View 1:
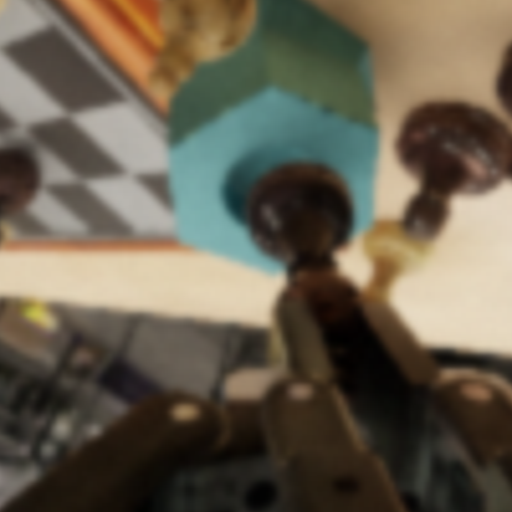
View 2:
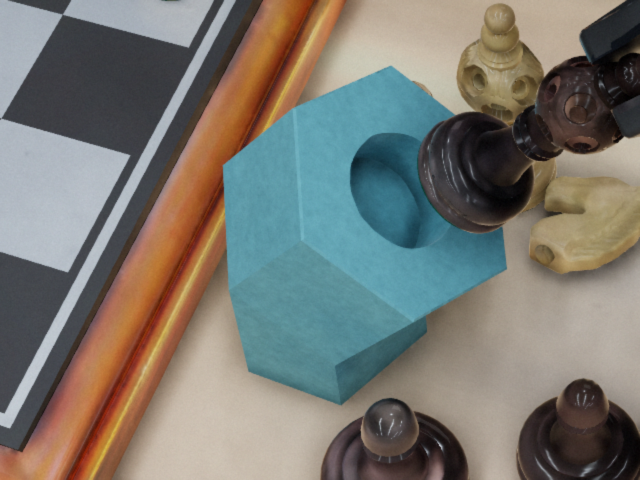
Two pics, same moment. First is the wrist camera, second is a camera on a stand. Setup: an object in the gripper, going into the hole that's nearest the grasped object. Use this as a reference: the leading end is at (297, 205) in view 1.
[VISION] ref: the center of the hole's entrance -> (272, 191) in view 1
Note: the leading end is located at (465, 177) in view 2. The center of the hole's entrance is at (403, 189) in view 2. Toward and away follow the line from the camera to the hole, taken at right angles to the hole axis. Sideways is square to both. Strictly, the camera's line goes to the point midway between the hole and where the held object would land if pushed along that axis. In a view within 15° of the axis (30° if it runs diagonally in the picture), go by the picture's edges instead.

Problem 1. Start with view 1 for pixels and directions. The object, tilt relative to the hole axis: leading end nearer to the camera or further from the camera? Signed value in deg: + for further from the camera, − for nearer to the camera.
1.4
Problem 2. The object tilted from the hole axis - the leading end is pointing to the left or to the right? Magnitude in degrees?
left, 0.9°
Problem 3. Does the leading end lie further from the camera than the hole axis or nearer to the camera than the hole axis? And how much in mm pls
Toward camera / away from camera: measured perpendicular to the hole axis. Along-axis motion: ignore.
nearer, 4.8 mm
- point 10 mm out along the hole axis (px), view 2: (426, 173)
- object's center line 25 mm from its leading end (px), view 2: (532, 136)
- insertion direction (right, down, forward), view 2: [-0.49, 0.33, 0.80]
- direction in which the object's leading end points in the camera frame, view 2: [-0.52, 0.33, 0.79]
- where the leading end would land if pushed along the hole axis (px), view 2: (429, 200)
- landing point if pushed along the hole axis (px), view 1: (291, 173)
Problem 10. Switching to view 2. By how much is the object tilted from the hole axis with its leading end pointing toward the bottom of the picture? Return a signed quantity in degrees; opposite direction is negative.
-0.9
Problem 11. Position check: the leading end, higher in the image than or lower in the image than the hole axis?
lower
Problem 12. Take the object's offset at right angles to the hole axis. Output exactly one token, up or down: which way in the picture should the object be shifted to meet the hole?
up
